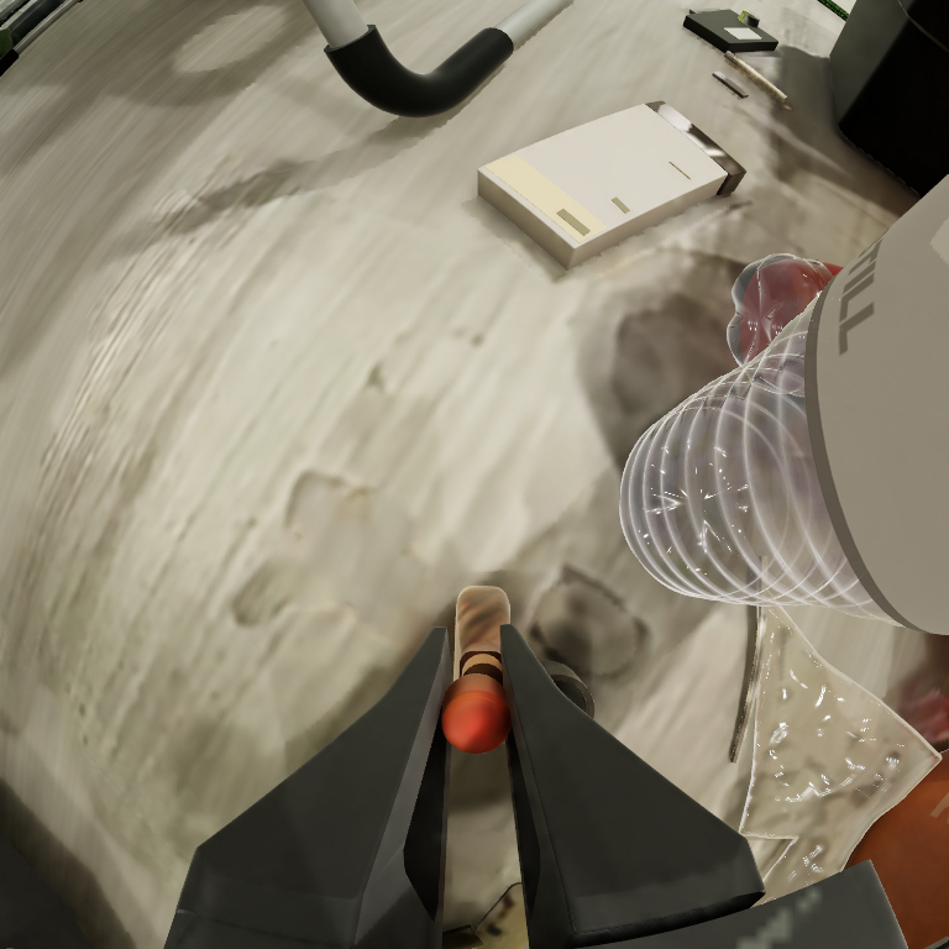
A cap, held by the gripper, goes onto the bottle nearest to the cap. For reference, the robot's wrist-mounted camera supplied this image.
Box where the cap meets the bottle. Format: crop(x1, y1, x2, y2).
crop(410, 620, 540, 750)
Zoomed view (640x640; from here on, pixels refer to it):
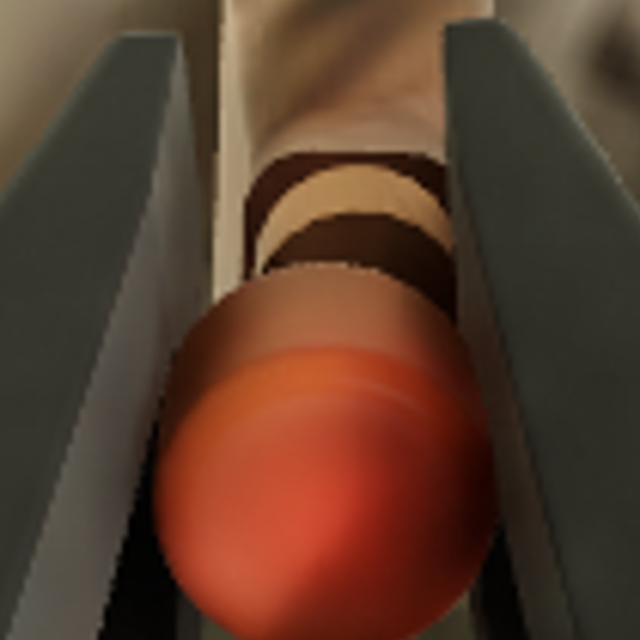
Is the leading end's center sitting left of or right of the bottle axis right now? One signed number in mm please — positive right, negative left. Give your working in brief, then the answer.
Leading end at [323, 405], bottle at [359, 315]
Gap along the axis ≈ 6.8 mm
Pushed straight on, it lands at [324, 358]
Its miss has a component of 36.1 px left
Scale that way ≈ 23.82 px/mm
Offset = 36.1 / 23.82 = 1.5 mm
So: -1.5
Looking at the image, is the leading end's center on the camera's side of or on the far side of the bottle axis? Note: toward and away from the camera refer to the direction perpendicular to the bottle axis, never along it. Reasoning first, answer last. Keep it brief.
Leading end at [323, 405], bottle at [359, 315]
Gap along the axis ≈ 6.8 mm
Pushed straight on, it lands at [324, 358]
Its miss has a component of 42.8 px away from the camera
Scale that way ≈ 22.18 px/mm
Offset = 42.8 / 22.18 = 1.9 mm
So: far side
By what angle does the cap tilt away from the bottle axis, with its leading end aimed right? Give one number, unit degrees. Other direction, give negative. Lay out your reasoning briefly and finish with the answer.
Leading end at [323, 405]
10 mm back along its center line: [325, 486]
If it were straight, that would be at [322, 487]
The difference has a component of 3.3 px right
At about 28.31 px/mm, that's 3.3 / 28.31 = 0.1 mm
Its back end leans asin(0.1 / 10) = 1° that way, so its leading end points left
So: -1
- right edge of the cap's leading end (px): [483, 401]
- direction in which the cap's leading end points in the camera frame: [0.00, 0.16, 0.99]
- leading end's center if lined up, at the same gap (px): [361, 359]
